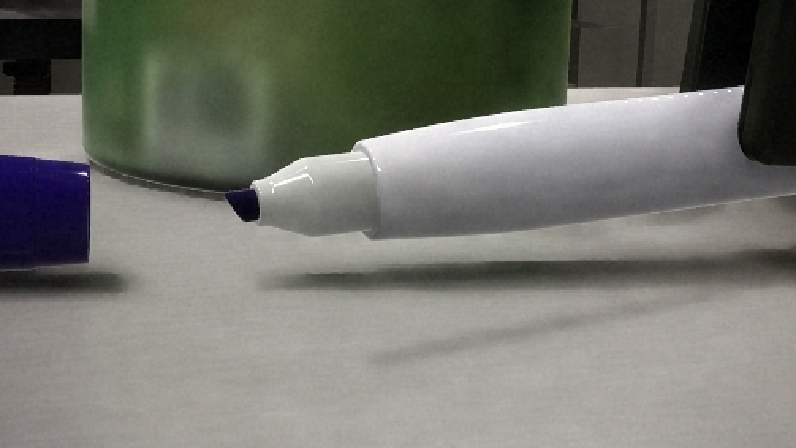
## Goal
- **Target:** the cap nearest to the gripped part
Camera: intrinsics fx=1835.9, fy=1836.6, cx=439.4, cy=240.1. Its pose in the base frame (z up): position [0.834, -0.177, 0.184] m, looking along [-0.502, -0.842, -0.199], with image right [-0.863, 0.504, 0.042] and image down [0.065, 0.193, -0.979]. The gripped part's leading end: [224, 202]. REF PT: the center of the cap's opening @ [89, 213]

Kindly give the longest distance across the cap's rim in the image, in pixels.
86

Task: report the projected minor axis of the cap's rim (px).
2

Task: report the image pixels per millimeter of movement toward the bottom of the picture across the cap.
6.9

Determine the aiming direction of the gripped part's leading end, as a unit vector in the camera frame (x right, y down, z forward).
[-0.93, 0.13, -0.33]

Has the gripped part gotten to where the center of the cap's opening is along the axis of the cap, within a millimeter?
No

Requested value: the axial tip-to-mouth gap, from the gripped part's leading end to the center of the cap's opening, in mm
19

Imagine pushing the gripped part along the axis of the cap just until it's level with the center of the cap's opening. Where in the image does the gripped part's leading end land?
[89, 201]

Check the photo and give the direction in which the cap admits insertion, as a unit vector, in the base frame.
[0.93, -0.36, 0.00]

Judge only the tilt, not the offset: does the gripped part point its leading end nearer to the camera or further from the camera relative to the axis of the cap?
Nearer

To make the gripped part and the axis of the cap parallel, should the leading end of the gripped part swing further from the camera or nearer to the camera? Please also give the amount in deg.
10° further

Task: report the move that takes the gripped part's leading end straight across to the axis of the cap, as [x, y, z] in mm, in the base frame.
[-0.2, -0.5, -2.0]

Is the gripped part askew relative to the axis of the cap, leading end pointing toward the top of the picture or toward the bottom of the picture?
Down

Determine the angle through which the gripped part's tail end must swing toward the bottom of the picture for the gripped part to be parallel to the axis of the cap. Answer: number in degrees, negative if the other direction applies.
7

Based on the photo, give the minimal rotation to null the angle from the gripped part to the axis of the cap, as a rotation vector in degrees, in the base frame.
[-2, -5, -12]

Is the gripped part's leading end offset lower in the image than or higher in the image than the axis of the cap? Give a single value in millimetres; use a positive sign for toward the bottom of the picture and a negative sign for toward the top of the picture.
-2

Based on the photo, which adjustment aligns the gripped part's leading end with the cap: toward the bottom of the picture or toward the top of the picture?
Down

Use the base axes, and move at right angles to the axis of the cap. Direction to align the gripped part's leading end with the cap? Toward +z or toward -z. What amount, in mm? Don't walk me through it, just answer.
2 mm -z
